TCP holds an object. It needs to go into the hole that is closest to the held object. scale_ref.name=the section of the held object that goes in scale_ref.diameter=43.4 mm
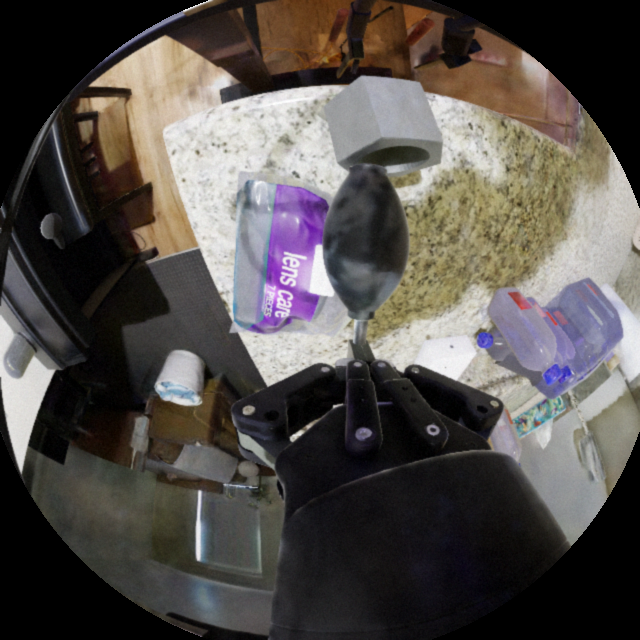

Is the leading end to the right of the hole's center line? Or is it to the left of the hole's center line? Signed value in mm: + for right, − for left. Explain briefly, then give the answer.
Leading end at (367, 168), hole at (393, 161)
Gap along the axis ≈ 5.1 mm
Pushed straight in, it lands at (365, 161)
Its miss has a component of 27.2 px left
Scale that way ≈ 1.57 px/mm
Offset = 27.2 / 1.57 = 17.3 mm
Answer: -17.3
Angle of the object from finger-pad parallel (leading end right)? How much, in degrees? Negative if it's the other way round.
-2
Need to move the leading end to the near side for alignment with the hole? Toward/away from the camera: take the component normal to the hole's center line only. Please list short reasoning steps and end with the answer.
Leading end at (367, 168), hole at (393, 161)
Gap along the axis ≈ 5.1 mm
Pushed straight in, it lands at (365, 161)
Its miss has a component of 4.1 px to the near side
Scale that way ≈ 0.56 px/mm
Offset = 4.1 / 0.56 = 7.3 mm
Answer: no
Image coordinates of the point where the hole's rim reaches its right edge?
(429, 157)
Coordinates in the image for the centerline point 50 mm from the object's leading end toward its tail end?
(366, 246)
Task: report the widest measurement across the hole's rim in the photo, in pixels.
73 px
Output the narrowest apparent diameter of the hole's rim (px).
26 px
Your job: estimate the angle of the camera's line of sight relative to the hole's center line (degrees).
69°
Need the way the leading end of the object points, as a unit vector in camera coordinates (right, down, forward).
[0.01, -0.94, -0.34]
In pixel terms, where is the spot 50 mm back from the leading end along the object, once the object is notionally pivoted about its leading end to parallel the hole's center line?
(382, 246)
